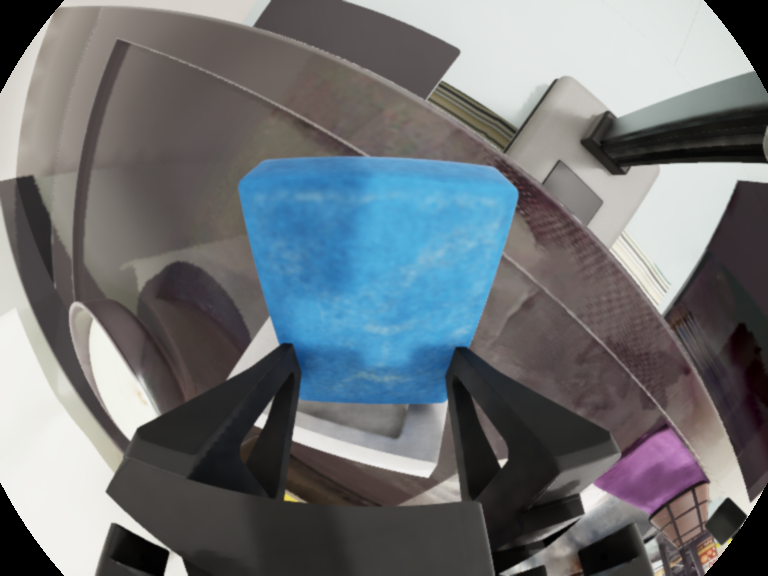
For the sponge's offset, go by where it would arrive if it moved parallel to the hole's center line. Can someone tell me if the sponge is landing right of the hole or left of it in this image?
It's landing right of it.
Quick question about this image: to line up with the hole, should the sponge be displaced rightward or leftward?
It should be displaced leftward.
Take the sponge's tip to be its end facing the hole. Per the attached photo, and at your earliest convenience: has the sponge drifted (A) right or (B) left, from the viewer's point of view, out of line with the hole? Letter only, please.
A
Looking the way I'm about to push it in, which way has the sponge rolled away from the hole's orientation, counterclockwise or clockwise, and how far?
Counterclockwise, 15.1°.
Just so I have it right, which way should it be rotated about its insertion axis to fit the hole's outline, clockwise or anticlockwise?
Clockwise
